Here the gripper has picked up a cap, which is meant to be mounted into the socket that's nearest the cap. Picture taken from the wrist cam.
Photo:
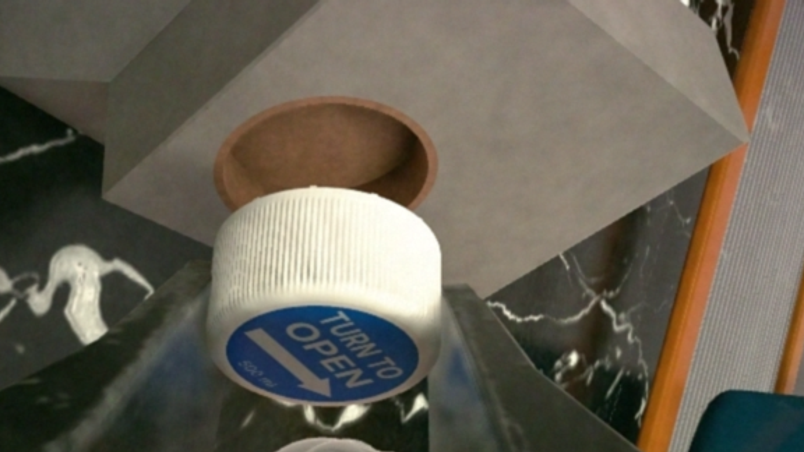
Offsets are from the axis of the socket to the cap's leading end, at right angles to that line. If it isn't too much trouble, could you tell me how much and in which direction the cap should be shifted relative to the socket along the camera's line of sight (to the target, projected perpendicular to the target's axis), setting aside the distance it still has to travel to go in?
9.4 mm away from the camera
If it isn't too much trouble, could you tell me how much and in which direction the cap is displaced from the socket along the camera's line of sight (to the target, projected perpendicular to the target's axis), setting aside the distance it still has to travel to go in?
9.4 mm toward the camera
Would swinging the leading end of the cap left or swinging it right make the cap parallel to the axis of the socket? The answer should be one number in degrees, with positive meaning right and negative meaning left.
-6
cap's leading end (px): (327, 256)
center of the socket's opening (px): (326, 174)
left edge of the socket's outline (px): (223, 181)
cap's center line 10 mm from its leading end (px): (324, 319)
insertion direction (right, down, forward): [-0.08, -0.83, 0.54]
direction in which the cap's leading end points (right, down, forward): [0.02, -0.84, 0.54]
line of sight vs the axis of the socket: 50 deg
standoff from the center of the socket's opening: 21.9 mm
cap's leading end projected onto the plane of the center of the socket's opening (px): (319, 133)
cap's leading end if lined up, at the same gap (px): (335, 294)
